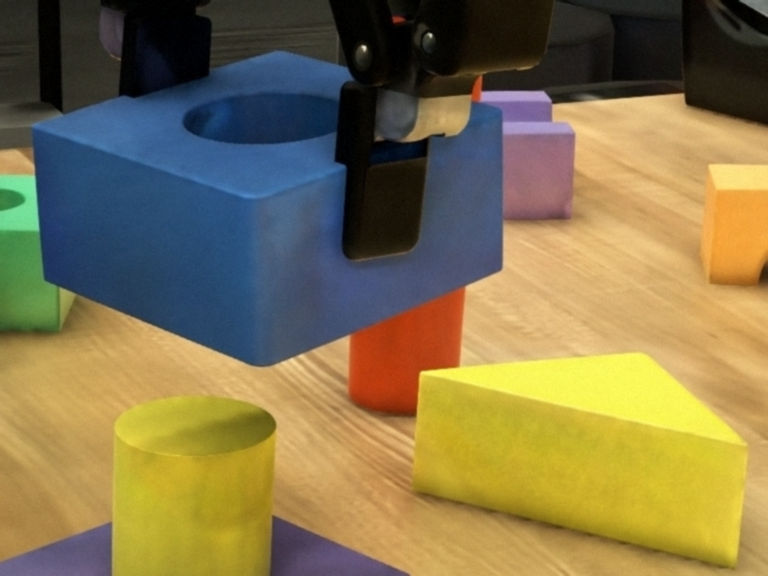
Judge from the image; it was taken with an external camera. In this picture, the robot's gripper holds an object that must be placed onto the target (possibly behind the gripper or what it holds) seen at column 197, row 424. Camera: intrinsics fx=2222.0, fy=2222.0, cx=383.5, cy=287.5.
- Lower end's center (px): (275, 275)
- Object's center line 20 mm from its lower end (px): (271, 192)
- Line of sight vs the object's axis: 68.2°
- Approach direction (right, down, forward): [-0.02, 0.95, 0.31]
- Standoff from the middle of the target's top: 37.4 mm
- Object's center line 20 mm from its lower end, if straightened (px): (276, 190)
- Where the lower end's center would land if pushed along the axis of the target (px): (274, 427)
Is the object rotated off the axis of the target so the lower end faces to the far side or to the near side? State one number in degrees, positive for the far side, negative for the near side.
4.0
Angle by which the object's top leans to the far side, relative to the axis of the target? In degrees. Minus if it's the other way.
-4.0
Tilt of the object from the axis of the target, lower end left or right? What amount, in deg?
3.1° right
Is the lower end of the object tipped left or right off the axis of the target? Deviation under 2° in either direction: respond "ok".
Right
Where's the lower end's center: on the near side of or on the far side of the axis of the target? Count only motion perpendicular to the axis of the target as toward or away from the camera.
Near side
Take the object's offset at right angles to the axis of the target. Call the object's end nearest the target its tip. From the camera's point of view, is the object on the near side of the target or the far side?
The near side.
